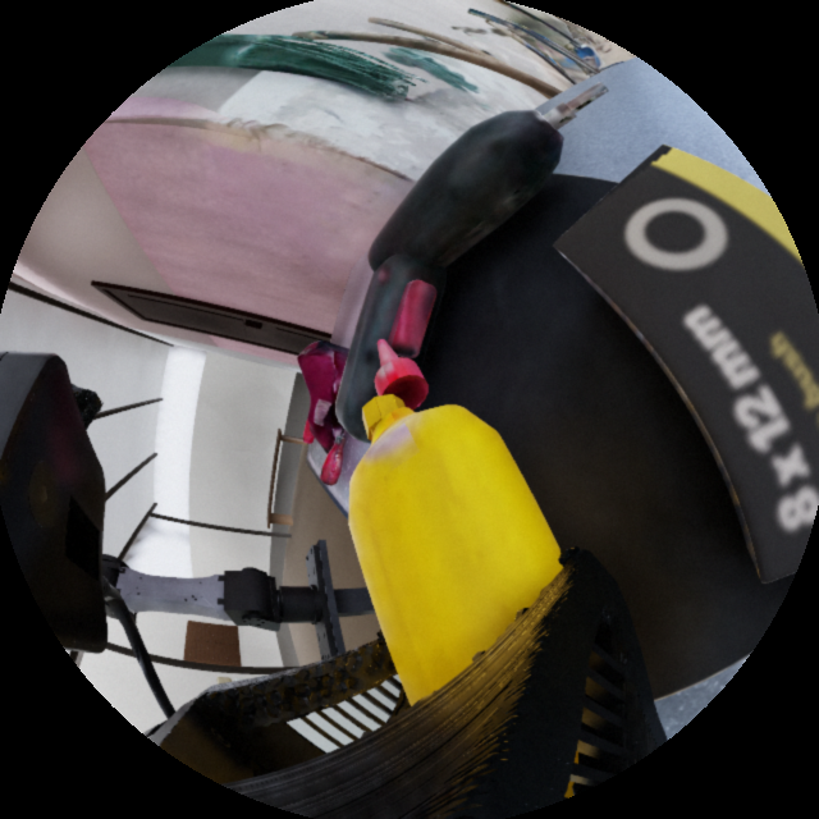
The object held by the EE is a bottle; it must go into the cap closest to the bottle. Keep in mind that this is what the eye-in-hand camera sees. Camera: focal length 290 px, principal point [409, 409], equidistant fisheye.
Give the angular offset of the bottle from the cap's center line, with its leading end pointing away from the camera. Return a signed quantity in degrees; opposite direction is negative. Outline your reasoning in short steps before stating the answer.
If it were straight, the bottle would be seen about 48° from end-on
It's seen about 52° from end-on
Its back end leans 52 - 48 = 4° away from the camera, so its leading end points toward the camera
Answer: -4
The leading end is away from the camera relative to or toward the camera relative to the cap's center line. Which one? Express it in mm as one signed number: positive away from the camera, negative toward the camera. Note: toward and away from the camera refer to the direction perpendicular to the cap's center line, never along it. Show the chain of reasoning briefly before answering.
Leading end at [382, 409], cap at [405, 395]
Gap along the axis ≈ 7.4 mm
Pushed straight in, it lands at [377, 394]
Its miss has a component of 10.8 px toward the camera
Scale that way ≈ 1.87 px/mm
Offset = 10.8 / 1.87 = 5.8 mm
Answer: -5.8
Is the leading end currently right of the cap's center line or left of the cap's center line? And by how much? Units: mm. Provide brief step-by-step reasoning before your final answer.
Leading end at [382, 409], cap at [405, 395]
Gap along the axis ≈ 7.4 mm
Pushed straight in, it lands at [377, 394]
Its miss has a component of 25.5 px left
Scale that way ≈ 2.71 px/mm
Offset = 25.5 / 2.71 = 9.4 mm
Answer: left, 9.4 mm
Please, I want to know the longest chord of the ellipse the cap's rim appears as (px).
44 px
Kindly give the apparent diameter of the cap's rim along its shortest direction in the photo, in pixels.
30 px
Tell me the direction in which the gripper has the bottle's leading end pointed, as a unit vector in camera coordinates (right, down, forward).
[-0.32, -0.75, 0.58]
